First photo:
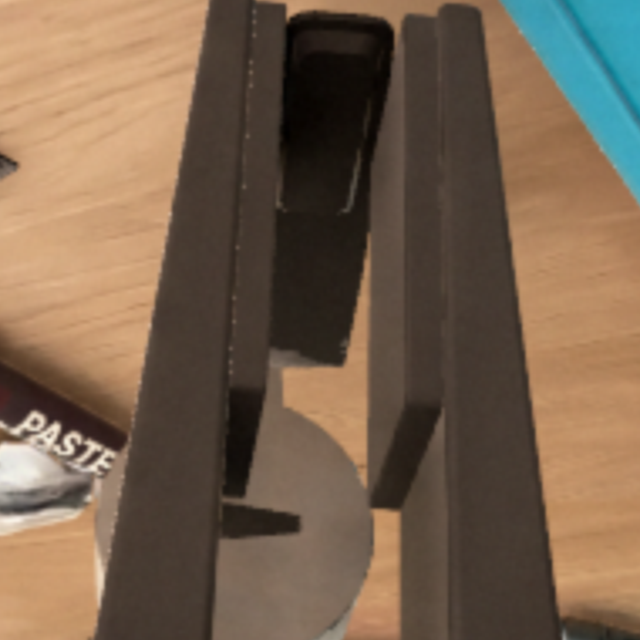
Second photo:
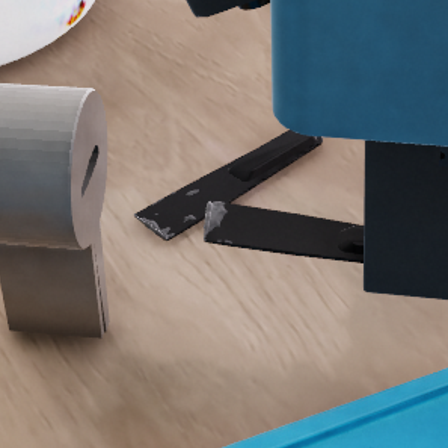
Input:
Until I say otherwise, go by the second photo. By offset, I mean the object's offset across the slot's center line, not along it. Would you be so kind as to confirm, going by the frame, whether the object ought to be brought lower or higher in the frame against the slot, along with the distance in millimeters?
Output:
Higher, 10 mm

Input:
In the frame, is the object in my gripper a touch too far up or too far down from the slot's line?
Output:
down

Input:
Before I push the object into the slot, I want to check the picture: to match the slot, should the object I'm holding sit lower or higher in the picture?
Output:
higher

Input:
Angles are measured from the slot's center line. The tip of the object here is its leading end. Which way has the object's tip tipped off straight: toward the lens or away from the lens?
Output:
Toward the lens, by 3.0°.

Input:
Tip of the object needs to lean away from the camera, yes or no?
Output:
Yes

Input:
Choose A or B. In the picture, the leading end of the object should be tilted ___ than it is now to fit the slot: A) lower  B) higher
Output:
A

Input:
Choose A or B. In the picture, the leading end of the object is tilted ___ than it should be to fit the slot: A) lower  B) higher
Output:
B

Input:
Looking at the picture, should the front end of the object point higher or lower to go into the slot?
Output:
lower

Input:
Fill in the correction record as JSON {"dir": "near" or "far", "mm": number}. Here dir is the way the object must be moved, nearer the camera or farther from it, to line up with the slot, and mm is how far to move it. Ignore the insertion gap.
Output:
{"dir": "near", "mm": 3}
